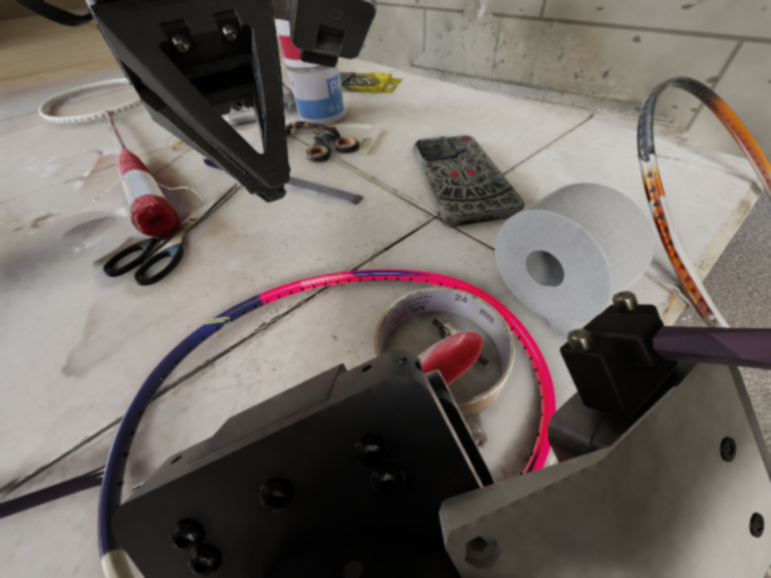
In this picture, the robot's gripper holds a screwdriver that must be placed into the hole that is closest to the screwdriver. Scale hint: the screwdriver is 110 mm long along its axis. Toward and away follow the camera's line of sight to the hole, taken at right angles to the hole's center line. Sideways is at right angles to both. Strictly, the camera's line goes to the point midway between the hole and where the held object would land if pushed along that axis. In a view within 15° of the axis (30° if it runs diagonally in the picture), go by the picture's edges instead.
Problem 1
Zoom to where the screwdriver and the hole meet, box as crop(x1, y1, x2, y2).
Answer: crop(380, 210, 620, 450)
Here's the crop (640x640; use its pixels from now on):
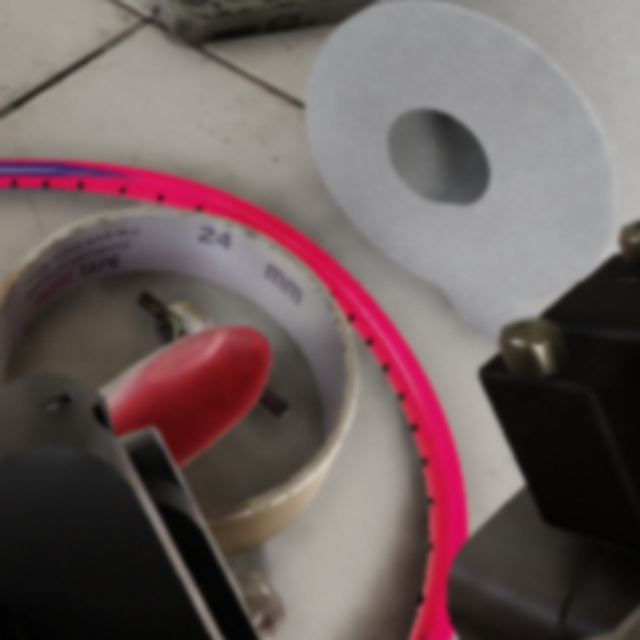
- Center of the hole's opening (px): (436, 159)
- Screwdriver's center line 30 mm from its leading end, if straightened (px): (153, 422)
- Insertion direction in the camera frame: [0.81, -0.48, 0.35]
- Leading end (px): (262, 340)
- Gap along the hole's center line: 64.3 mm
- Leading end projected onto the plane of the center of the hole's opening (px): (457, 193)
